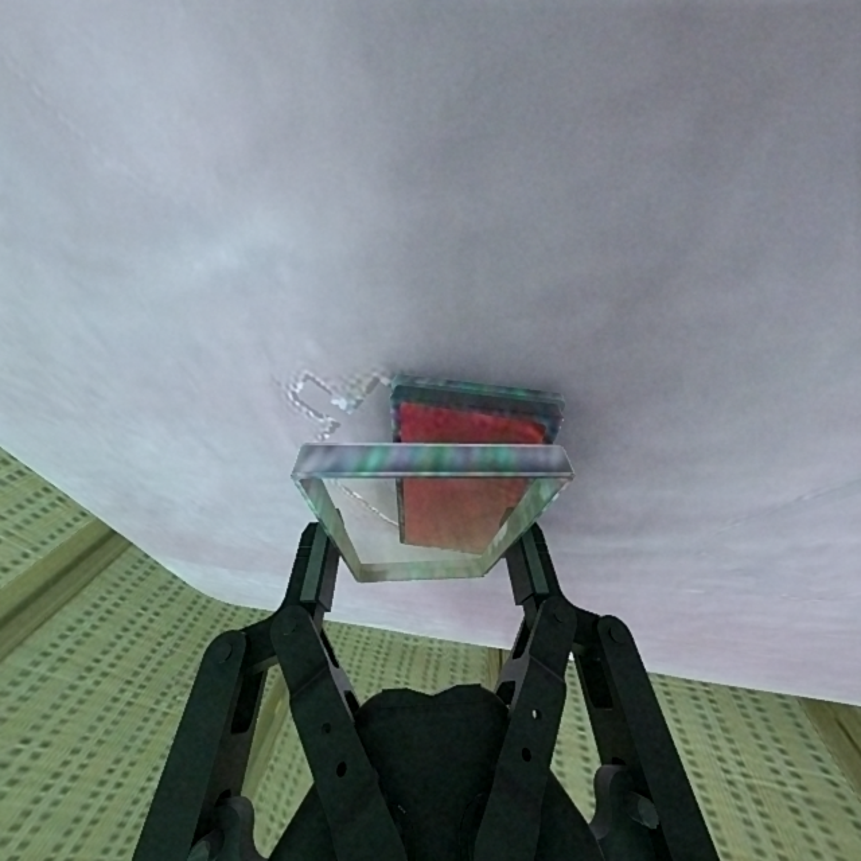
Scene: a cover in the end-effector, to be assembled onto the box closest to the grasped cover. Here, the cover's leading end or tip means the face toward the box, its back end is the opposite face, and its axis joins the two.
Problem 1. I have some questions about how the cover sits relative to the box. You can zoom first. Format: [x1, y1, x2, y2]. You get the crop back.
[180, 300, 710, 830]
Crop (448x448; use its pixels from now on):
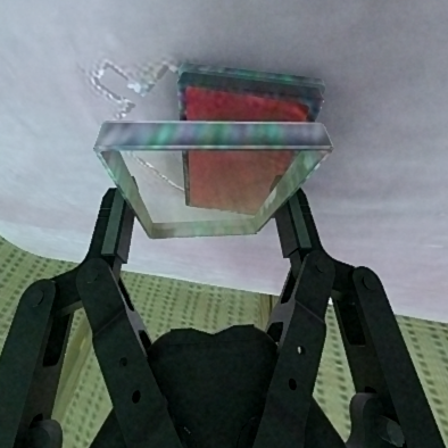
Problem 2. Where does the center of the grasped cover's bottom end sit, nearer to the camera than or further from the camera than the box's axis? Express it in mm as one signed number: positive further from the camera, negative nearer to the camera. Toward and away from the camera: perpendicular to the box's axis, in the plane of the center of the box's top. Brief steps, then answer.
Leading end at [207, 190], box at [236, 166]
Gap along the axis ≈ 28.0 mm
Pushed straight on, it lands at [216, 153]
Its miss has a component of 9.0 px nearer to the camera
Scale that way ≈ 1.0 px/mm
Offset = 9.0 / 1.0 = 9.0 mm
=> -9.0
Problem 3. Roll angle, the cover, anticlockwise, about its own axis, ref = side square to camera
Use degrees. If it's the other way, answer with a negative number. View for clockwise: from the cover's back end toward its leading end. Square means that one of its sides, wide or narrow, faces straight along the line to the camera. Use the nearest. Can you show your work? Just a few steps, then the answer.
Across its leading end, its midline runs from [134, 191] to [278, 189]
Square to the camera, that would run from [135, 193] to [279, 188]
So it's rolled about 4° clockwise
=> -4
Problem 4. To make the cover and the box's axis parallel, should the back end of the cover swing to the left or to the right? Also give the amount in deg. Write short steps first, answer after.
Leading end at [207, 190]
10 mm back along its center line: [208, 209]
If it were straight, that would be at [204, 207]
The difference has a component of 4.3 px to the right
At about 1.89 px/mm, that's 4.3 / 1.89 = 2.3 mm
Its back end leans asin(2.3 / 10) = 13° that way, so its leading end points to the left
=> Left, 13°
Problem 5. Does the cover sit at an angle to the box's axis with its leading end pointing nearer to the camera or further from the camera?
Nearer
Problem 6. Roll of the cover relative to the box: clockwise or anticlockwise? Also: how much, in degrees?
Clockwise, 3°
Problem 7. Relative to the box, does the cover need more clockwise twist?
No.
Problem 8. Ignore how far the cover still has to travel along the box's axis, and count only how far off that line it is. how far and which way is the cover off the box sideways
14.6 mm left
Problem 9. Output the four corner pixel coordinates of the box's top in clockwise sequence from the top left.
[175, 79], [326, 97], [275, 223], [184, 205]
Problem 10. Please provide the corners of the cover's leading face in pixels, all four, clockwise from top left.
[98, 120], [327, 121], [255, 221], [150, 223]
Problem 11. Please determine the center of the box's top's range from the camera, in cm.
16.3 cm
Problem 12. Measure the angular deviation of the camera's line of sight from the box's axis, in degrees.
51°
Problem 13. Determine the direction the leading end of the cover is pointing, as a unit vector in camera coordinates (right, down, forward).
[-0.04, -0.77, 0.64]
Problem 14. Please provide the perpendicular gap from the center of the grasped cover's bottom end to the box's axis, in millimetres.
17.1 mm
